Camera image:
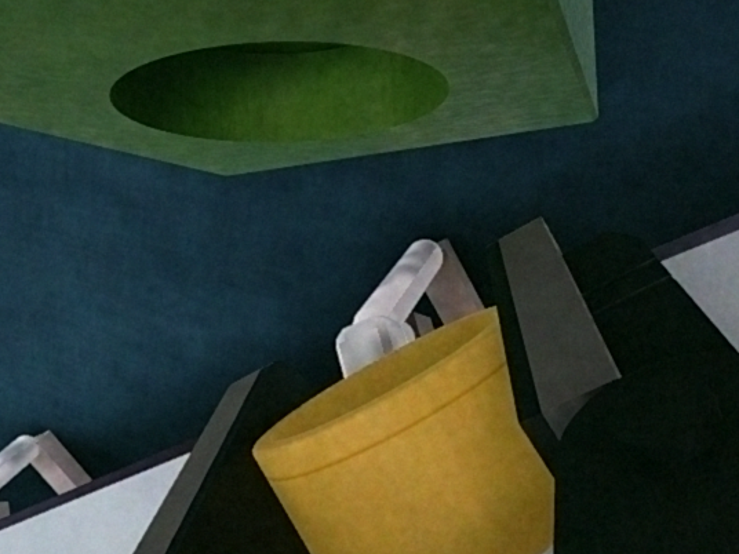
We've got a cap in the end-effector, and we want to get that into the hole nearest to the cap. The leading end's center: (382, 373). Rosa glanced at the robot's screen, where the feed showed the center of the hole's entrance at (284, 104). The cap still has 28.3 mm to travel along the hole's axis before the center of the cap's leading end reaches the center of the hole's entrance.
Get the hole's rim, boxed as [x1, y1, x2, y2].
[109, 41, 449, 142]
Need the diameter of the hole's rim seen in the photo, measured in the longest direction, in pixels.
340 px
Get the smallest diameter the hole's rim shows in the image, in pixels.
101 px
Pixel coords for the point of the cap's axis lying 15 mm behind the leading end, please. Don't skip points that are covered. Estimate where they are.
(451, 498)
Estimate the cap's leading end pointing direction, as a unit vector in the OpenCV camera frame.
[-0.48, -0.88, -0.02]
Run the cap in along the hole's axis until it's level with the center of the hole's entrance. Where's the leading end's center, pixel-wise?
(366, 101)
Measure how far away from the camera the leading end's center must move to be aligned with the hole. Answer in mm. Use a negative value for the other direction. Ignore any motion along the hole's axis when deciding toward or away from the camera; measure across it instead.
-0.3
